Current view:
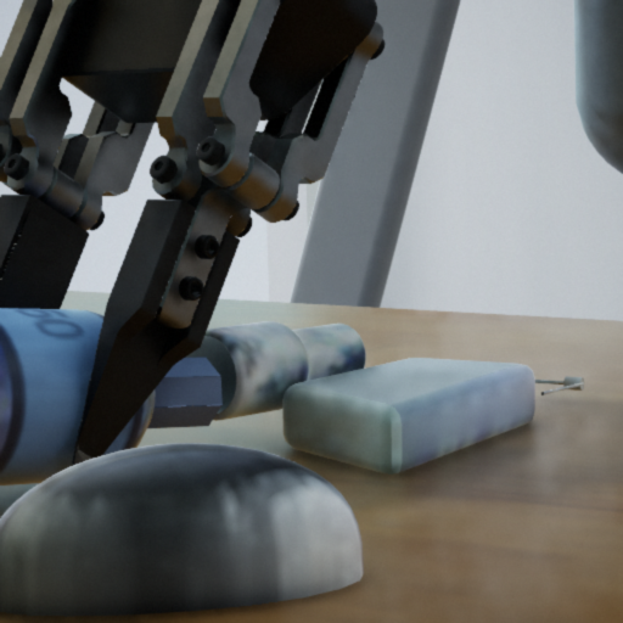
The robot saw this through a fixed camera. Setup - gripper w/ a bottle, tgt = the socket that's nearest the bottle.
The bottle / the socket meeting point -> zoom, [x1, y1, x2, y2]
[30, 210, 380, 560]
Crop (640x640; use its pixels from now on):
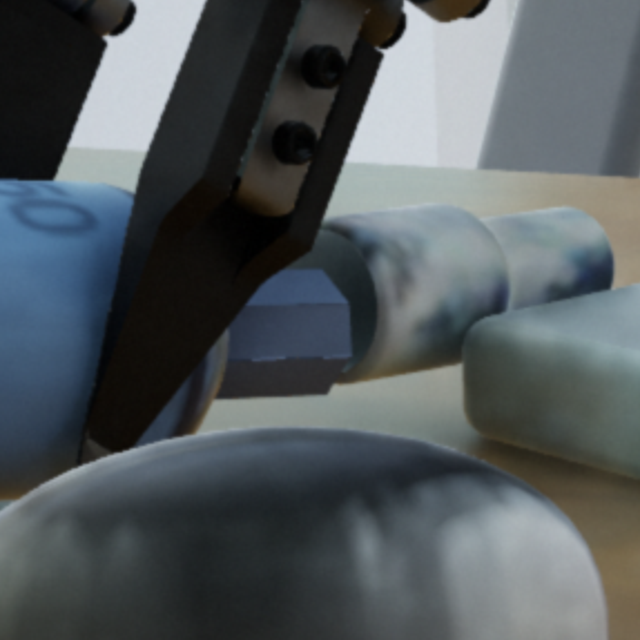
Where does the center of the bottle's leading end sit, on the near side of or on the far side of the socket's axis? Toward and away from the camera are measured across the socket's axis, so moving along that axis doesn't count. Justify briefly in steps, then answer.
Leading end at (305, 333), socket at (326, 302)
Gap along the axis ≈ 7.6 mm
Pushed straight in, it lands at (347, 326)
Its miss has a component of 17.3 px to the near side
Scale that way ≈ 5.27 px/mm
Offset = 17.3 / 5.27 = 3.3 mm
Answer: near side
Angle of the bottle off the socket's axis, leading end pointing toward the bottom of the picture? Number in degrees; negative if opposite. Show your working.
Leading end at (305, 333)
30 mm back along its center line: (134, 337)
If it were straight, that would be at (132, 361)
The difference has a component of 23.9 px toward the top of the picture
At about 8.04 px/mm, that's 23.9 / 8.04 = 3.0 mm
Its tail end leans asin(3.0 / 30) = 6° that way, so its leading end points toward the bottom of the picture
Answer: 6
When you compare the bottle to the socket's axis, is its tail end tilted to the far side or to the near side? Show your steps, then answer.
If it were straight, the bottle would be seen about 47° from end-on
It's seen about 45° from end-on
Its tail end leans 47 - 45 = 2° to the near side, so its leading end points to the far side
Answer: near side
